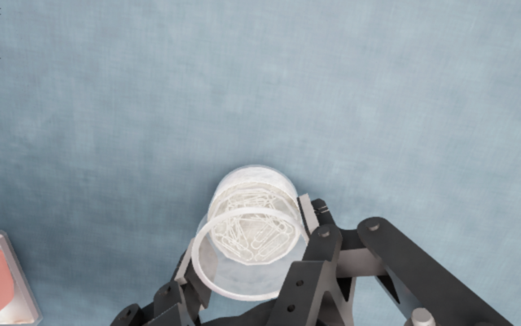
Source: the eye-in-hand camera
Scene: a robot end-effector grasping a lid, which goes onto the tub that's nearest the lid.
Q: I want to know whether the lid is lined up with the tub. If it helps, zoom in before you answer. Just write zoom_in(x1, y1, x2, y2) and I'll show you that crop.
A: zoom_in(180, 120, 350, 290)
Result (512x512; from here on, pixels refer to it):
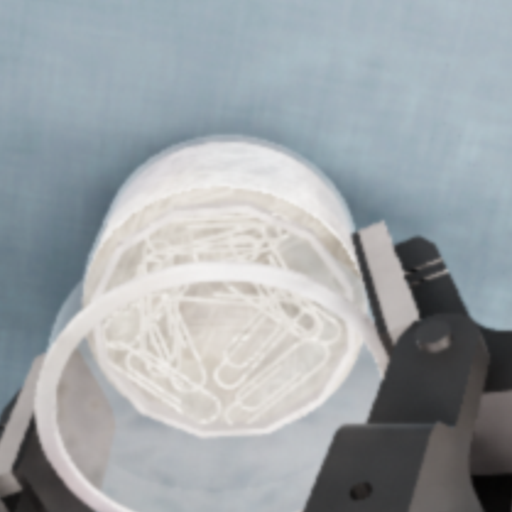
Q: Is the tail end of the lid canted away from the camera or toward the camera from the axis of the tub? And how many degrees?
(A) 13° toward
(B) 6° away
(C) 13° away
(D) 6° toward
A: B
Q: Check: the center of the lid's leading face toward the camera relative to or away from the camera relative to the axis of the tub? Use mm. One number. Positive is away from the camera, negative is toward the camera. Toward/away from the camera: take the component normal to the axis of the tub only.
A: -3.3
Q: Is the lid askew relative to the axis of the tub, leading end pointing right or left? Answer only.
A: Left
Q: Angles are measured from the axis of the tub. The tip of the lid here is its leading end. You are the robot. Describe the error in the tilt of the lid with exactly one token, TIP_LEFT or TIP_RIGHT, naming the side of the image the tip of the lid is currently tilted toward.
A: TIP_LEFT
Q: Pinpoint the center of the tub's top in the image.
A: [223, 328]
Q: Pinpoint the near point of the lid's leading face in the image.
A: [233, 223]
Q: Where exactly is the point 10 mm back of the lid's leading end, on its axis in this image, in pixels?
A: [221, 410]
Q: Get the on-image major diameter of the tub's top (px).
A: 269
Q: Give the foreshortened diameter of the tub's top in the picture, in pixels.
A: 230
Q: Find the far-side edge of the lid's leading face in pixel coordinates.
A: [208, 491]
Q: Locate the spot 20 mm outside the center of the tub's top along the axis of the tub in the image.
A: [218, 389]
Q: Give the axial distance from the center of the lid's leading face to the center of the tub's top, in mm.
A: 18.4
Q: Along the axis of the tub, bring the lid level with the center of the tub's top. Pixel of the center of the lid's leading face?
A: [224, 314]
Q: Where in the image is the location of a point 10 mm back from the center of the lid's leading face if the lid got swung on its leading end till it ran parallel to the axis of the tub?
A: [217, 404]
